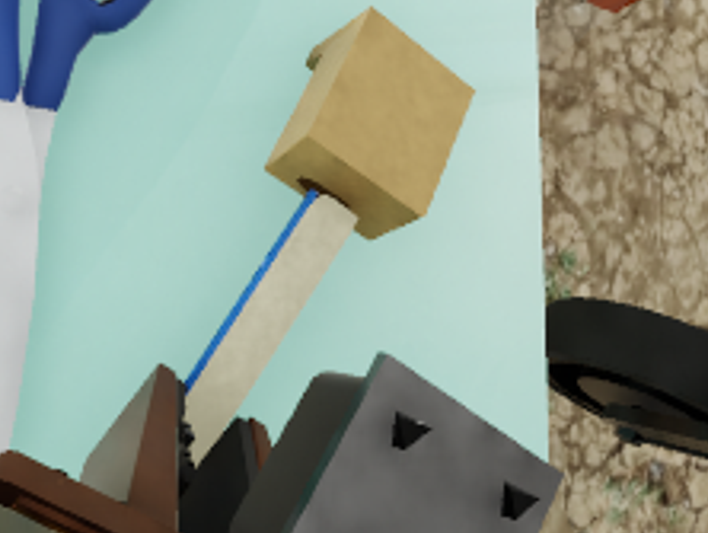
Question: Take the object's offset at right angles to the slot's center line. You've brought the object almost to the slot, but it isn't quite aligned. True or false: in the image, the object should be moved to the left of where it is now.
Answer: True
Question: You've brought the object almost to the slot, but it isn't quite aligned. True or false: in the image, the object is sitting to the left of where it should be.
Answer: False
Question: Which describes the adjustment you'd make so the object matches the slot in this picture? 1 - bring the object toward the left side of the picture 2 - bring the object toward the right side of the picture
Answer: 1
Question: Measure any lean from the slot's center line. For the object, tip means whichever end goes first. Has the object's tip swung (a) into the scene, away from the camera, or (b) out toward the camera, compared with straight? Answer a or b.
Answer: b
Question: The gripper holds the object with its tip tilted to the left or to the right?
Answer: The tip is tilted to the right.
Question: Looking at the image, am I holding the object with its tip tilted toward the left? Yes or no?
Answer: No
